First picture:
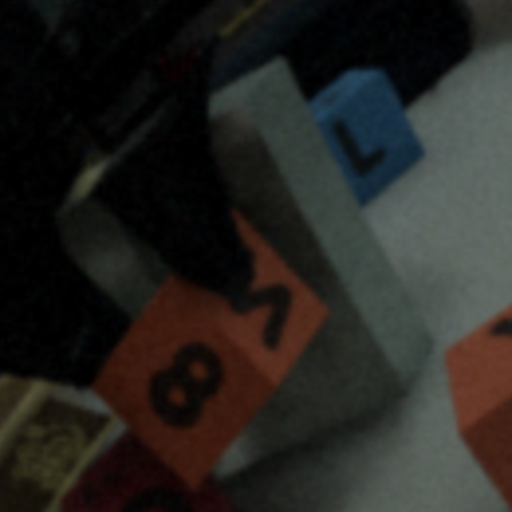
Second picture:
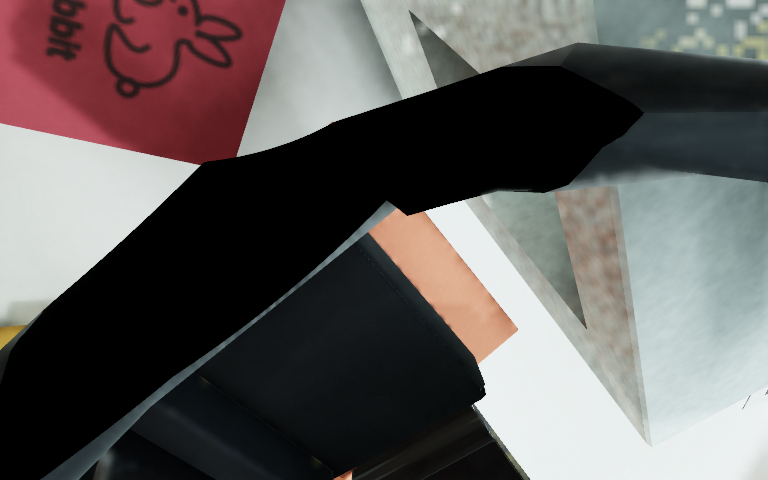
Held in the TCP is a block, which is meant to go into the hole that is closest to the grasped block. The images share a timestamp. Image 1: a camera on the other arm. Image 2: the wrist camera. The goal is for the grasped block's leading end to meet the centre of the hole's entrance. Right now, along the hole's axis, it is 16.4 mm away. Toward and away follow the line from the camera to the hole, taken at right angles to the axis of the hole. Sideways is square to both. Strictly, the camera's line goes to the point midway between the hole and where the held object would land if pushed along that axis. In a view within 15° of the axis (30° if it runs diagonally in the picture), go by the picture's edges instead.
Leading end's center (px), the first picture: (239, 311)
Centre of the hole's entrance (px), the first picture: (202, 258)
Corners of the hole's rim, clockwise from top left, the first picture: (119, 227), (218, 168), (288, 290), (190, 340)
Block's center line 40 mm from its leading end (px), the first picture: (192, 371)
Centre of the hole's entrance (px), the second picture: (496, 167)
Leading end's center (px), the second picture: (417, 215)
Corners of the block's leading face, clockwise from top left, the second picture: (332, 120), (379, 155), (520, 330), (441, 252)
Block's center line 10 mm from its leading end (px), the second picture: (385, 243)
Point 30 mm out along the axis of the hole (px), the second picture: (359, 242)
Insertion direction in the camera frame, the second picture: [0.88, -0.48, -0.02]
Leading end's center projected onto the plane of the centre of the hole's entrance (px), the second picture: (479, 181)
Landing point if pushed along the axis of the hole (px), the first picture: (259, 280)
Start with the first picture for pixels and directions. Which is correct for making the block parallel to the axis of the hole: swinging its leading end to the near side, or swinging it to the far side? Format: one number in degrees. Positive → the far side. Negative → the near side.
-11
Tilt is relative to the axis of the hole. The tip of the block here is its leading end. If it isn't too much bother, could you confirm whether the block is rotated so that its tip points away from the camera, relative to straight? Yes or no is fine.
Yes
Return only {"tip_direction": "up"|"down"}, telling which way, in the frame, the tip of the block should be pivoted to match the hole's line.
{"tip_direction": "up"}
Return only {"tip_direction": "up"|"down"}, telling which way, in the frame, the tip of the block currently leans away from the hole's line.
{"tip_direction": "down"}
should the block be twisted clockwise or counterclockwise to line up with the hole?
clockwise
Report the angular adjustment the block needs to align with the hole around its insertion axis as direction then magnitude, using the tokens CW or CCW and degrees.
CW 19
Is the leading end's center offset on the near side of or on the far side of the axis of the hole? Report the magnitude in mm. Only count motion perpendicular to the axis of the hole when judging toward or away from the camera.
Near side, 8.6 mm
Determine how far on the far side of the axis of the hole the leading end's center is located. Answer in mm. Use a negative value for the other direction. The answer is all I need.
-8.6
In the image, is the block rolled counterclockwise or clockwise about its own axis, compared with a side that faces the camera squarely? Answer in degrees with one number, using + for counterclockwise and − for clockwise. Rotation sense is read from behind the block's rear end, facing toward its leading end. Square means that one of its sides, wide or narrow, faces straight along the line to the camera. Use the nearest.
0
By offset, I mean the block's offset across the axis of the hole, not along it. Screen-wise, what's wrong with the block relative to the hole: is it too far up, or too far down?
It's too far down on the screen.
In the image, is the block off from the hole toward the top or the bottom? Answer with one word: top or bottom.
bottom
